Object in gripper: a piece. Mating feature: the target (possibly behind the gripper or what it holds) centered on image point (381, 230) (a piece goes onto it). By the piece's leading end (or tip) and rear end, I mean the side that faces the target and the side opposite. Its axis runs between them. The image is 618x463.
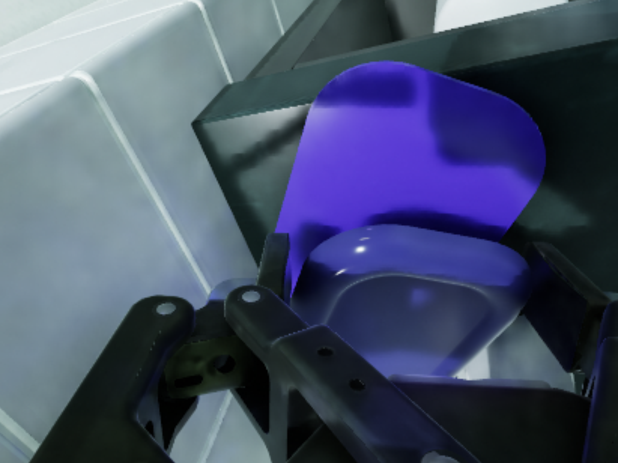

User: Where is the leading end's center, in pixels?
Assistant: (379, 335)

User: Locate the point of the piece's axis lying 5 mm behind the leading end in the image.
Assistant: (380, 348)

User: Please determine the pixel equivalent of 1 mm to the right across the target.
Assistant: 3.0

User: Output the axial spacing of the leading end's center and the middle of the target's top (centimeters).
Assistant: 1.7 cm

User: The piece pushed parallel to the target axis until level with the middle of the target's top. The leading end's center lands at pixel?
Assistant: (385, 299)

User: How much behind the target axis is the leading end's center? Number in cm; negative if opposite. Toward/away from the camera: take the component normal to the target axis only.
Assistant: 3.3

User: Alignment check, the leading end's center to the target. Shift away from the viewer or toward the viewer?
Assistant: Toward

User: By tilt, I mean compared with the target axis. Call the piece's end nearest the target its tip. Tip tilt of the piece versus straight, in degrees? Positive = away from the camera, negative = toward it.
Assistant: -7.1°

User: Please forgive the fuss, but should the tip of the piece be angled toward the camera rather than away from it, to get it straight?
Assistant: No

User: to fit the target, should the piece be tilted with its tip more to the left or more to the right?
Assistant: right

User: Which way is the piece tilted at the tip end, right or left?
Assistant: Left
